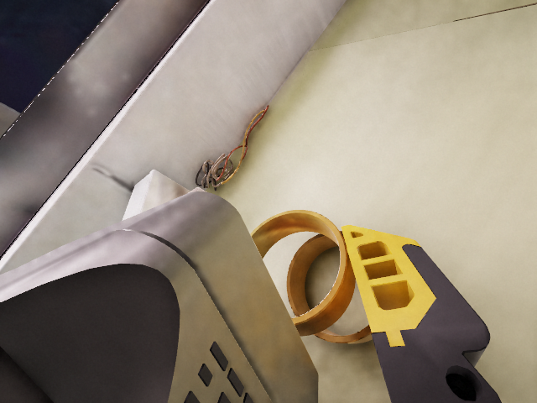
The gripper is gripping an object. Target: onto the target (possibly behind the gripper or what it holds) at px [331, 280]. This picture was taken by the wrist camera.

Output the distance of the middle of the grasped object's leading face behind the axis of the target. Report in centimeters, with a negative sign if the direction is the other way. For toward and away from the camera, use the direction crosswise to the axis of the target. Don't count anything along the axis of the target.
+1.64
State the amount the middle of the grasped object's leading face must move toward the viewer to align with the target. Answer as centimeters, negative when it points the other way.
+1.64
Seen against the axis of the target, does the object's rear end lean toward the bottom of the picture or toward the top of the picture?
Up
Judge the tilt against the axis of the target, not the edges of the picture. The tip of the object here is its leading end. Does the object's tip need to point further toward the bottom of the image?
No
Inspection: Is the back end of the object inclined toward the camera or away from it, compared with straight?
The back end is inclined 2° toward the camera.
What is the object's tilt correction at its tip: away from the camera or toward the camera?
The tip needs 2° toward the camera.
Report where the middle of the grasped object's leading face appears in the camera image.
[298, 274]
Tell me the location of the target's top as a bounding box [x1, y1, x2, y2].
[286, 230, 391, 343]
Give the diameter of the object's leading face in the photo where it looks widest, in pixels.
111
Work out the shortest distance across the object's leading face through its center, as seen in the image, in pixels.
100
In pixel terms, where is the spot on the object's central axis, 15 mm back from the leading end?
[289, 264]
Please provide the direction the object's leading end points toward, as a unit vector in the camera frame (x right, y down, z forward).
[0.45, 0.60, 0.66]
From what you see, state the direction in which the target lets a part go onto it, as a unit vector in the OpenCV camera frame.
[0.57, 0.46, 0.68]
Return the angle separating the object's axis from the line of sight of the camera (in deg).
30
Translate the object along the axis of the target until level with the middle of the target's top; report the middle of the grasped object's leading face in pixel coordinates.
[306, 277]
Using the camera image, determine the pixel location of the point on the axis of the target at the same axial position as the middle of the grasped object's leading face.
[325, 276]
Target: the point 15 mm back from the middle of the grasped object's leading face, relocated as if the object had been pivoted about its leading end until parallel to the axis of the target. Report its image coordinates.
[286, 268]
